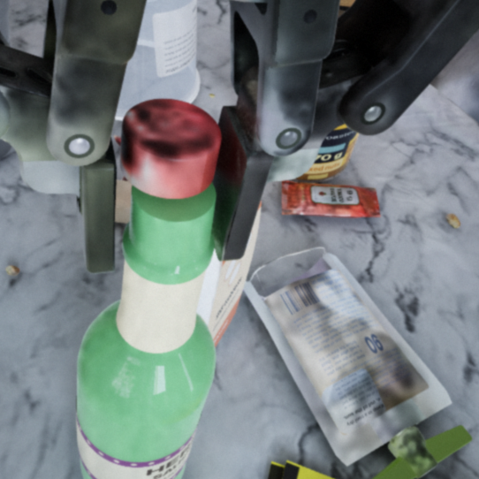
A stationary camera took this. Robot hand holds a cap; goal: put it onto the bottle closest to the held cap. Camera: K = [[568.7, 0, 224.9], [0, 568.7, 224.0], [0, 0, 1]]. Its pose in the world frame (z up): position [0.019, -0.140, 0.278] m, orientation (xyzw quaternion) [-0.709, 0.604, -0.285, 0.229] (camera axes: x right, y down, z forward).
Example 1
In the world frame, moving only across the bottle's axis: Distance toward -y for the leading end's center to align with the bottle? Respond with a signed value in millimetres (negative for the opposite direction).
3.1

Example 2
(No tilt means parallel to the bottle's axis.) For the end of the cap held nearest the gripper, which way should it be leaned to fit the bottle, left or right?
left

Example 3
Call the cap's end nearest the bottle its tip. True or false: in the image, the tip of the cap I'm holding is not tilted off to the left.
False

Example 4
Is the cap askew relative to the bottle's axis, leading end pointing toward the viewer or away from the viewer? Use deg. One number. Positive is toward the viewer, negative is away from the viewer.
2

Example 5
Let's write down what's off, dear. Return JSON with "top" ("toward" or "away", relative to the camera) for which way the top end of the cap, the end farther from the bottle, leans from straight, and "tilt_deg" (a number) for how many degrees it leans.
{"top": "away", "tilt_deg": 2}

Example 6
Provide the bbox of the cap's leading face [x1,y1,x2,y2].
[119, 136, 213, 199]

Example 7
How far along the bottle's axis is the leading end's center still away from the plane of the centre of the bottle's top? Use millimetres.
1.1 mm

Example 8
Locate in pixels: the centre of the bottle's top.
(174, 190)

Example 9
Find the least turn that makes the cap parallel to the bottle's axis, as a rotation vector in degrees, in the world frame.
[-4, -3, 0]

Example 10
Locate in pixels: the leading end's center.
(167, 166)

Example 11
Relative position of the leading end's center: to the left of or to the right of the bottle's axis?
left

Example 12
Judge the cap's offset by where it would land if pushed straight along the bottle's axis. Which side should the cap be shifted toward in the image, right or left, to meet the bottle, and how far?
Right, 2.2 mm

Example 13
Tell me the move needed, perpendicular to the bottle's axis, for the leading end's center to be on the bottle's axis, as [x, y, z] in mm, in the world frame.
[-7.3, -3.1, 0.0]

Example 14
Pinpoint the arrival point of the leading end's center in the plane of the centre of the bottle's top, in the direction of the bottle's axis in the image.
(167, 169)

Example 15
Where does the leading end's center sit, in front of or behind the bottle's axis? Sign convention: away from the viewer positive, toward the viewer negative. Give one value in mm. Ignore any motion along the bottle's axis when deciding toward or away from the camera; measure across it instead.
7.6

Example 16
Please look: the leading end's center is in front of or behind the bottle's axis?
behind
